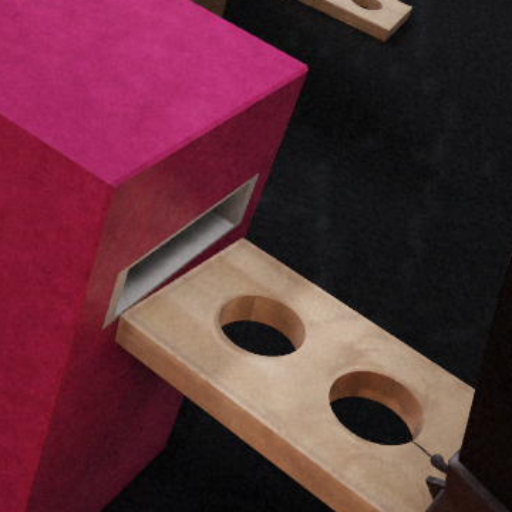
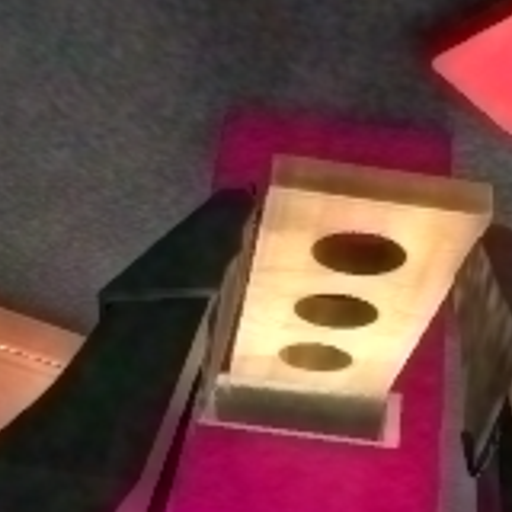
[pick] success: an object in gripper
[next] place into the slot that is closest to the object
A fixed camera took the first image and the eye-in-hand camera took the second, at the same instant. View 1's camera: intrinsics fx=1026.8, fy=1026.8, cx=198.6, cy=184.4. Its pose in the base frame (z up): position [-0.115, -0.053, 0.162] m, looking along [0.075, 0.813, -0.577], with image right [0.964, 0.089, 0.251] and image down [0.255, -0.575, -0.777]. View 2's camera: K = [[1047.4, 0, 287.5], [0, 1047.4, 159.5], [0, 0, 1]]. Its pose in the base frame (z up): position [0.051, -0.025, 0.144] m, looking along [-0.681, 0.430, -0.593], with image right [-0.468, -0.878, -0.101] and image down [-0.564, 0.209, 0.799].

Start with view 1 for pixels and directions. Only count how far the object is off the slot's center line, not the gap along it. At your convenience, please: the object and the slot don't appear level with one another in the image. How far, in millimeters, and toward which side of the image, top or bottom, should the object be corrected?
Toward the top, 5 mm

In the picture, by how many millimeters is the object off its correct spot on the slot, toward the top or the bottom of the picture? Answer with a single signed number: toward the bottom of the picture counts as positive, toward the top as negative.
+5 mm

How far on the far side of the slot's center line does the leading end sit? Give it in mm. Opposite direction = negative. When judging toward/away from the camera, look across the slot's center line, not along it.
3

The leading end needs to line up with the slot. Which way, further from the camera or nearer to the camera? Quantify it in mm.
nearer, 3 mm

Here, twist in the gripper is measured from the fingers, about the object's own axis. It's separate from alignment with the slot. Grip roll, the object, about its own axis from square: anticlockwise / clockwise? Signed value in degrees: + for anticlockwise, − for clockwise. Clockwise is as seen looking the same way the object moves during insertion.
1

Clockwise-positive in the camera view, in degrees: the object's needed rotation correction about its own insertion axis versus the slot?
2°

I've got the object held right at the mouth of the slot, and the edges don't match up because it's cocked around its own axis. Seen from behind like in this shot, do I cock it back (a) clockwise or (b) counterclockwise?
a

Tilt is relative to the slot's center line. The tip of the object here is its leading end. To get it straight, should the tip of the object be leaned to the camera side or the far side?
Lean it 8° to the camera side.

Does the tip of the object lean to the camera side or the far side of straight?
It leans to the far side, by 8°.
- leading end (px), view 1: (181, 286)
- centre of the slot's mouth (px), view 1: (186, 245)
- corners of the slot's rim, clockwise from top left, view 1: (128, 269), (250, 181), (234, 225), (113, 318)
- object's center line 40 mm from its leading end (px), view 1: (408, 446)
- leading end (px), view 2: (307, 373)
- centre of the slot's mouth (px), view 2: (296, 407)
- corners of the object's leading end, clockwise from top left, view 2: (232, 349), (385, 370), (384, 397), (228, 376)
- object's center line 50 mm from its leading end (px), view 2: (355, 251)
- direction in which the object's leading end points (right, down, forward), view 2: [-0.12, 0.52, 0.85]
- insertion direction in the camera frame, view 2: [-0.01, 0.59, 0.80]
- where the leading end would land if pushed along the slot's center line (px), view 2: (307, 377)
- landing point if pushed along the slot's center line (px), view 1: (171, 279)
